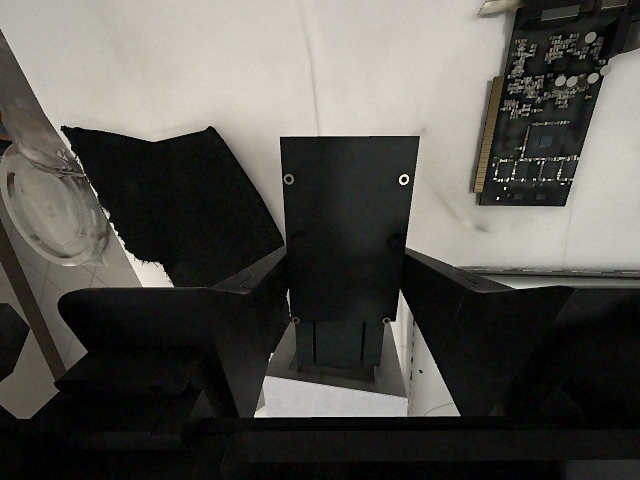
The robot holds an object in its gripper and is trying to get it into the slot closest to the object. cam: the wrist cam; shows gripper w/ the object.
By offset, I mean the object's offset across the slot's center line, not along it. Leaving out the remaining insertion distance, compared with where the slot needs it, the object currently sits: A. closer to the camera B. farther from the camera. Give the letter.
B
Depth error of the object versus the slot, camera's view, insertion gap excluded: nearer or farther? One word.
farther
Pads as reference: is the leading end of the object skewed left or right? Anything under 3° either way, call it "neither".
neither
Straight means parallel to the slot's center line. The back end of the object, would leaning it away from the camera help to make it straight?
Yes
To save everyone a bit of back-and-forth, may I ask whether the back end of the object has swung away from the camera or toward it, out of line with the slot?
Toward
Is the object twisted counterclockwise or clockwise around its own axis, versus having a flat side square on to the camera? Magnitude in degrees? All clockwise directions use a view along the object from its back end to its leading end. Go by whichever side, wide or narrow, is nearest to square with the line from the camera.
7° counterclockwise
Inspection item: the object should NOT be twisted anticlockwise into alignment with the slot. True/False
True
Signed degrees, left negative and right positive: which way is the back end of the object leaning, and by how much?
+2°
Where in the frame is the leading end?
[337, 353]
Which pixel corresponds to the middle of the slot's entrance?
[332, 361]
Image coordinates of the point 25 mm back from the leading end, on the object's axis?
[338, 325]
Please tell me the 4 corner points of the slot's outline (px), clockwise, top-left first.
[297, 345], [374, 354], [377, 383], [287, 370]
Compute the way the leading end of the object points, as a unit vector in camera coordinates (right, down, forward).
[0.01, 0.95, 0.30]
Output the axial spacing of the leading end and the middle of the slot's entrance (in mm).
2.4
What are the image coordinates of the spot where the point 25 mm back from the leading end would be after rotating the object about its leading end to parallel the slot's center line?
[336, 323]
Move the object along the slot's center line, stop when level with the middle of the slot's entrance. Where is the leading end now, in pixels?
[337, 356]
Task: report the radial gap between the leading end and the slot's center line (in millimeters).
5.9
